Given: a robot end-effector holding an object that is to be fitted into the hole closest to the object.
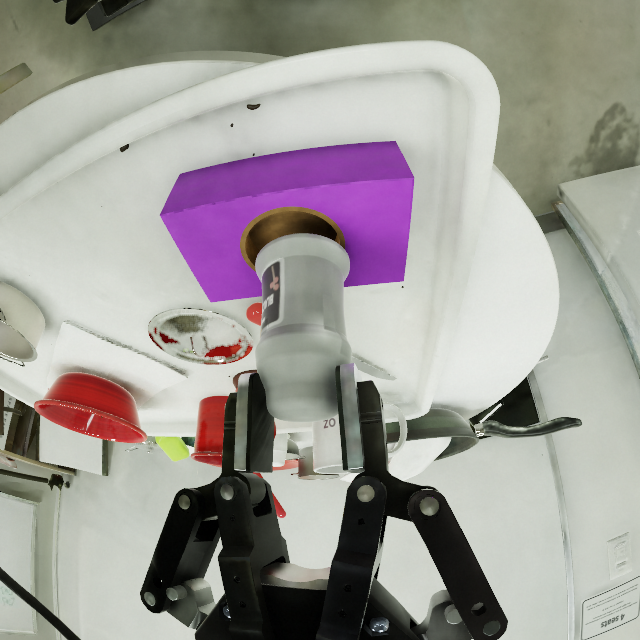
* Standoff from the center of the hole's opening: 6.6 mm
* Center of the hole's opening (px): (292, 248)

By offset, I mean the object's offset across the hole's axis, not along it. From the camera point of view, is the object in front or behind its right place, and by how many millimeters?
Behind, 4.0 mm

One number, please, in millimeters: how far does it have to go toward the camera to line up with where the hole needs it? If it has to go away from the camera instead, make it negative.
+4.0 mm
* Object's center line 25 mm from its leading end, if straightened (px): (303, 307)
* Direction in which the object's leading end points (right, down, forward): [-0.03, -0.88, 0.48]
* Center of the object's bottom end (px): (302, 264)
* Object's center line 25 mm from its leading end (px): (303, 310)

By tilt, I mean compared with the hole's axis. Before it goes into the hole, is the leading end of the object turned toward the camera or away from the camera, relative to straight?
toward

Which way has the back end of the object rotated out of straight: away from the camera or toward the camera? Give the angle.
Away from the camera, 5°
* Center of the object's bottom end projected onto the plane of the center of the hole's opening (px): (302, 254)
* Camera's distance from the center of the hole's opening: 15.8 cm
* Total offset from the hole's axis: 6.2 mm
